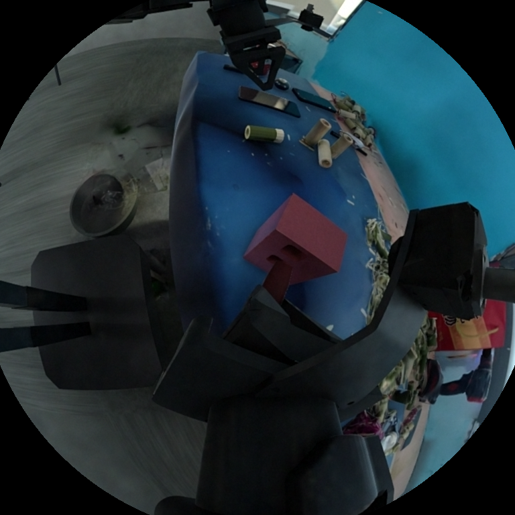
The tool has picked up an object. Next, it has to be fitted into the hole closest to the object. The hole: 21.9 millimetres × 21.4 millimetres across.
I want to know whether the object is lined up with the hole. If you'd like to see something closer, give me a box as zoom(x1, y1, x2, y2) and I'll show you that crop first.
zoom(220, 220, 320, 320)
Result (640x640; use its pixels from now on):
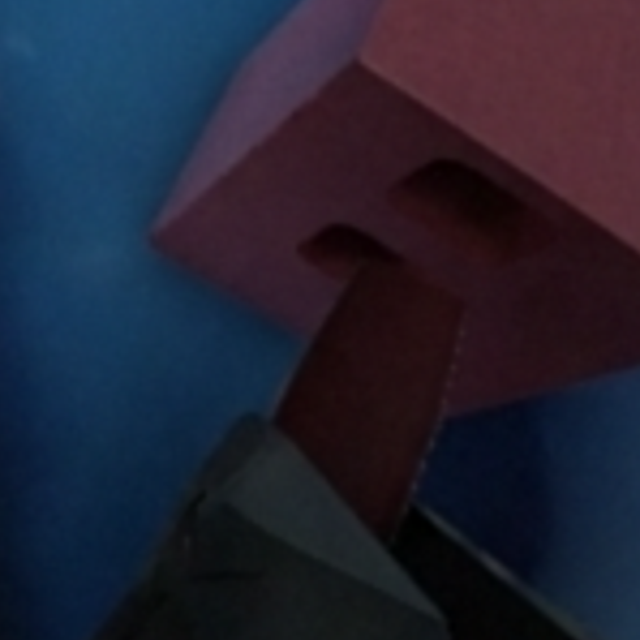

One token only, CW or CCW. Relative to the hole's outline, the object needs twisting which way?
CW

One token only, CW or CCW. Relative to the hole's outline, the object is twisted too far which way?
CCW

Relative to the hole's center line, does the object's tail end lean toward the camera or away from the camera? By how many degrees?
1 deg away

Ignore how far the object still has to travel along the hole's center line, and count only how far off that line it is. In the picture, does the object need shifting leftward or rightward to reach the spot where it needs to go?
It needs shifting rightward.

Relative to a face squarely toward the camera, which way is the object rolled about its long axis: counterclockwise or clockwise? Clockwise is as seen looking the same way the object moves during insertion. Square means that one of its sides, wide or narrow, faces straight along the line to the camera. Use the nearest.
Clockwise
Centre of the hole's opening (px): x=471, y=215
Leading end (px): x=404, y=297
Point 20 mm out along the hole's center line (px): x=420, y=337
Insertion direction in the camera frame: [0.41, -0.82, 0.39]
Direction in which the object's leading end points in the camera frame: [0.40, -0.83, 0.38]

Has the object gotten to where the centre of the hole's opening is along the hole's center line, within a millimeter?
No
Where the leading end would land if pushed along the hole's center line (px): x=442, y=208
